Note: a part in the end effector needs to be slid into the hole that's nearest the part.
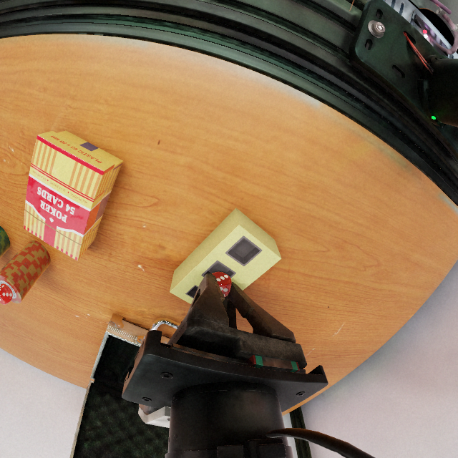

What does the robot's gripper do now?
Turn the part 20.7 degrees clockwise, as seen from its rear end. Then slide it straight in.
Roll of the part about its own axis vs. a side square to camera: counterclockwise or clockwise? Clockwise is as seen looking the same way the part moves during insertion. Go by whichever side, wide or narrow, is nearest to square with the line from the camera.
Clockwise
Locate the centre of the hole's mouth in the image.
(218, 274)
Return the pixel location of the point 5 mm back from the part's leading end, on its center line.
(218, 282)
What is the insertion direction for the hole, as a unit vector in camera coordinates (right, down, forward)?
[-0.04, -0.49, 0.87]
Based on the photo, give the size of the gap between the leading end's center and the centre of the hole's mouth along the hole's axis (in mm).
5.7 mm
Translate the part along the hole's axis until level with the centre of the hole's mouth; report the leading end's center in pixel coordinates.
(218, 274)
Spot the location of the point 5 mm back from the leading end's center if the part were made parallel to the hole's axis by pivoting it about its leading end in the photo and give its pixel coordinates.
(218, 282)
